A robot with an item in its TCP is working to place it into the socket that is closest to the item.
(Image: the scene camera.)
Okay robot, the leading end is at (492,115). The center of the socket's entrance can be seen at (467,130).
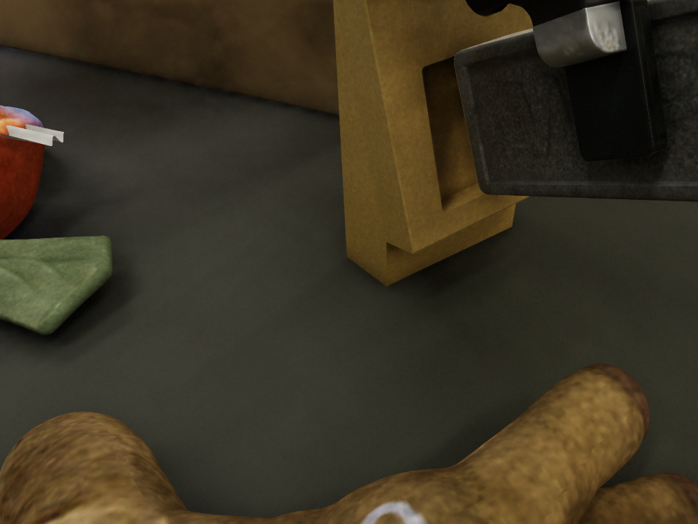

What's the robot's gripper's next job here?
Swing the item's back end 8.9 degrees down in the image, pivoting on its leading end. Shift the item 6.4 mm down in the image and 3.4 mm towards the camera. Then slide it straight in.
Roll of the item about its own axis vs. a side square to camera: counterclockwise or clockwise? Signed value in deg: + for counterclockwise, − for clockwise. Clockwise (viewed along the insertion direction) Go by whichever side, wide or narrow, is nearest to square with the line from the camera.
11.5
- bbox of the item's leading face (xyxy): [448, 37, 530, 192]
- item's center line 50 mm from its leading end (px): (617,101)
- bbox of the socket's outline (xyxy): [419, 43, 507, 213]
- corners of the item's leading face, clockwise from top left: (448,57), (506,37), (530,167), (478,192)
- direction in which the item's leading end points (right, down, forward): [-0.53, -0.13, 0.84]
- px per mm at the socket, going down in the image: 2.7
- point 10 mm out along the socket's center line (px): (485,133)
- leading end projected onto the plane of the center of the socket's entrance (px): (476,114)
